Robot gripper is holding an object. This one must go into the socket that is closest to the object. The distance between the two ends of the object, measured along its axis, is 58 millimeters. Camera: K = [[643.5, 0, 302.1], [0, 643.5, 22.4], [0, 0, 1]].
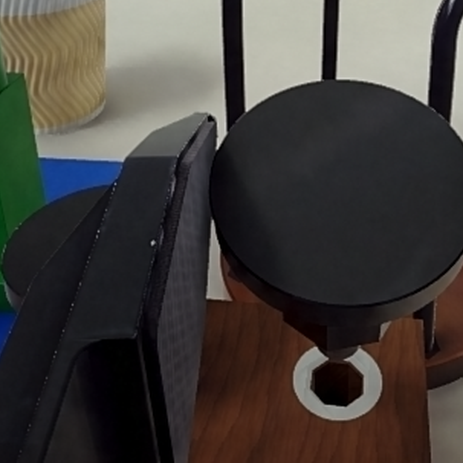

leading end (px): (337, 343)
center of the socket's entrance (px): (337, 379)
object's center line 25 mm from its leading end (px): (339, 283)
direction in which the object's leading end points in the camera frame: [0.02, 0.76, 0.65]
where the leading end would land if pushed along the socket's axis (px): (335, 403)

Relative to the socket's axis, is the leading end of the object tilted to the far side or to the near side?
far side

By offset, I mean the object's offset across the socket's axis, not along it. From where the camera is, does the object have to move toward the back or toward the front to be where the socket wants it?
back
